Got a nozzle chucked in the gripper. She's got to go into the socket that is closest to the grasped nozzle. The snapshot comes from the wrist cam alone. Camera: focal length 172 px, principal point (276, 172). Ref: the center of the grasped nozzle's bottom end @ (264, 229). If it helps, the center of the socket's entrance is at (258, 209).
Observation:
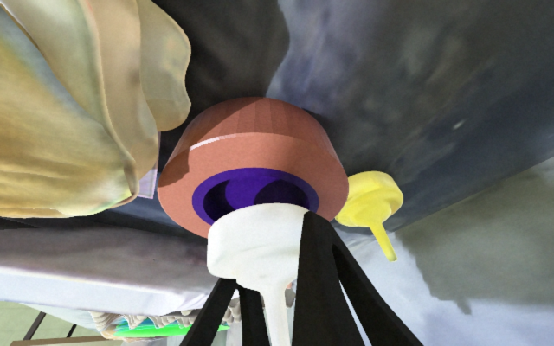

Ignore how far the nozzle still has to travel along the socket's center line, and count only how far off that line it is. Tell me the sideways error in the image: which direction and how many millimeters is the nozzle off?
Right, 3.2 mm
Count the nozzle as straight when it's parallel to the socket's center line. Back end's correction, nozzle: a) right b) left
b
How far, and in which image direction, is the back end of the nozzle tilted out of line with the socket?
7° to the right
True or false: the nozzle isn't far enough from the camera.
False
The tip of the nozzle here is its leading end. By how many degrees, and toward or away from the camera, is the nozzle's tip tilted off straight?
3 degrees, toward the camera.
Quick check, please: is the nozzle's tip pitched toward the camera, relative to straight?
Yes
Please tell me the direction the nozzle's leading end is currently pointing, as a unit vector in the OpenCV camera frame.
[-0.18, -0.75, 0.63]
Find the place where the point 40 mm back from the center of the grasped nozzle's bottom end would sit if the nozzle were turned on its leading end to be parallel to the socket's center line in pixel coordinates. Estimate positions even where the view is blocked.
(267, 329)
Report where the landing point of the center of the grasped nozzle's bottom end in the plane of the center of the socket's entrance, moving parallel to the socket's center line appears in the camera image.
(264, 213)
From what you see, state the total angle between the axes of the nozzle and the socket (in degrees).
8°
